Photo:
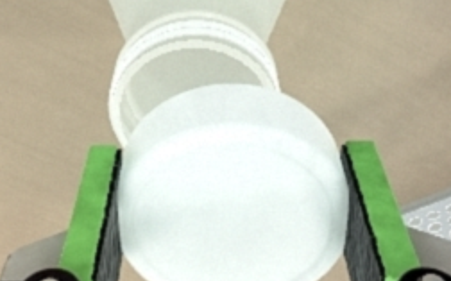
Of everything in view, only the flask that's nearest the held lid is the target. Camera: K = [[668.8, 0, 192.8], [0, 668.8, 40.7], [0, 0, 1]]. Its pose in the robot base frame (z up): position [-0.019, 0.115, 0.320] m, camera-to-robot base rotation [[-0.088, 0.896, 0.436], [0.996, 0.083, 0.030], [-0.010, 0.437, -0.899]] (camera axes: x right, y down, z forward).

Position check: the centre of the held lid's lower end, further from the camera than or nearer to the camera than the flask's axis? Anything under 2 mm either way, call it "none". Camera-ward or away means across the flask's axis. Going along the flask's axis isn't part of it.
further
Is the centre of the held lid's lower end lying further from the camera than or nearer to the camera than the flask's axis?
further
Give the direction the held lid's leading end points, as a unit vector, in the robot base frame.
[-0.03, 0.01, -1.00]
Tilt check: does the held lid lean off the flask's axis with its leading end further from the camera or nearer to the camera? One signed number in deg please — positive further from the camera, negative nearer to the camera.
-2
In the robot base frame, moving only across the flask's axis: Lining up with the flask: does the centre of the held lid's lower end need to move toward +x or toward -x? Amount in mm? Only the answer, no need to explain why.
5 mm -x
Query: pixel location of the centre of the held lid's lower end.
[230, 174]
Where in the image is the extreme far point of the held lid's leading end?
[231, 254]
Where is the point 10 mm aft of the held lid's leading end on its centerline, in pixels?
[231, 201]
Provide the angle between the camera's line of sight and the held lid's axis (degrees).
39
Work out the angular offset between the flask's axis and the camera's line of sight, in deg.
32
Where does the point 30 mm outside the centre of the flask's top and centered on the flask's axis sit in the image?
[195, 185]
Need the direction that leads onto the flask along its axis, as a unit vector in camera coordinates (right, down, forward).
[0.01, -0.44, 0.90]
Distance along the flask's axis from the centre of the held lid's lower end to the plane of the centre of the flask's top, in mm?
19 mm
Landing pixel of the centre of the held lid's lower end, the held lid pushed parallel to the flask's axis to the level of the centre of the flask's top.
[227, 132]
